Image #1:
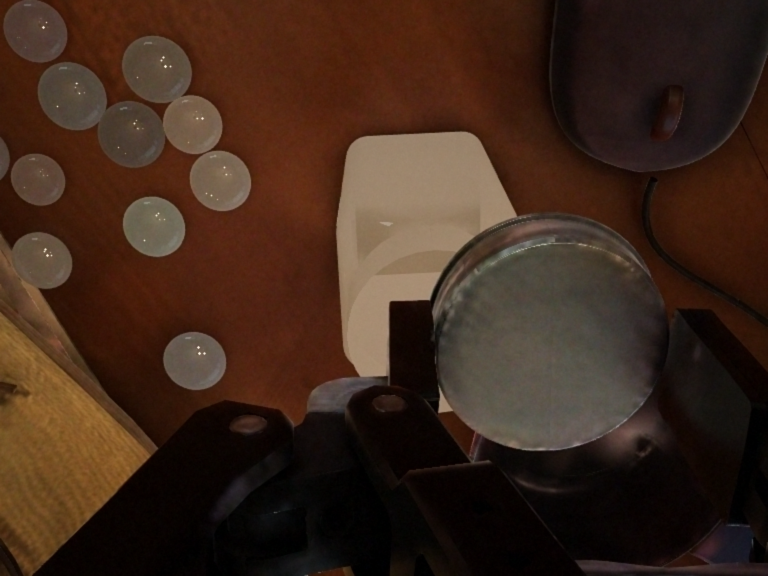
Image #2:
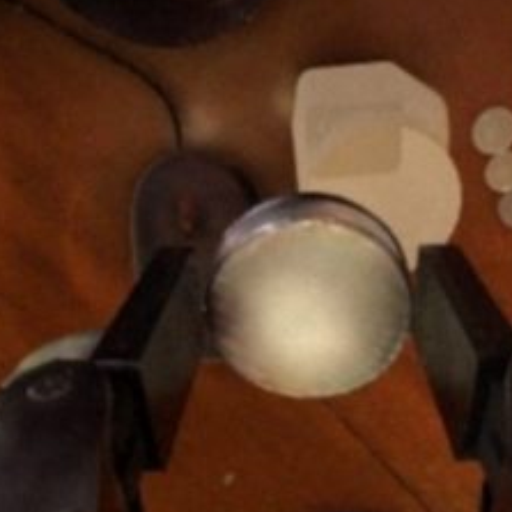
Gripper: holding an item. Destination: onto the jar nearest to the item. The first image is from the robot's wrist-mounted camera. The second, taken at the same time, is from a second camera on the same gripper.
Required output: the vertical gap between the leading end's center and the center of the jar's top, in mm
18.6 mm
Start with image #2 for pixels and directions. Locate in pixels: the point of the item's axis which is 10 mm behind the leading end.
[309, 312]
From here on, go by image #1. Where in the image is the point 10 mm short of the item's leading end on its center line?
[550, 347]
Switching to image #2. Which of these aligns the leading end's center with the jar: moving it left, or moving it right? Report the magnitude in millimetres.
Right, 19.5 mm
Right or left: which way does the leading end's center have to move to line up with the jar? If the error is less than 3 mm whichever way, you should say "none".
Right
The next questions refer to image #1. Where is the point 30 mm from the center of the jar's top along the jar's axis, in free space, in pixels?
[447, 406]
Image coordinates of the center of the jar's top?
[435, 334]
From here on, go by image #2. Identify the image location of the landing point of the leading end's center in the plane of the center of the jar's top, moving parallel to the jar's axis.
[309, 253]
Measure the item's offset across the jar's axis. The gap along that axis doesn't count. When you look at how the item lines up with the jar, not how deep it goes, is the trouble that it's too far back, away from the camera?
Yes
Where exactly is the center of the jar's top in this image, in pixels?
[383, 208]
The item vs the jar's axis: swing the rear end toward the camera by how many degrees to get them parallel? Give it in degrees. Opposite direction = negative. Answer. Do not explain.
-1
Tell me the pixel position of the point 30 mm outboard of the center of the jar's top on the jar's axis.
[403, 262]
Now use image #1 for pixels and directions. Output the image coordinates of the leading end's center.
[540, 323]
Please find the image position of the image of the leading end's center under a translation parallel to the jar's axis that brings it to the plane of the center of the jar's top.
[524, 285]
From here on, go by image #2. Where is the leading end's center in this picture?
[309, 288]
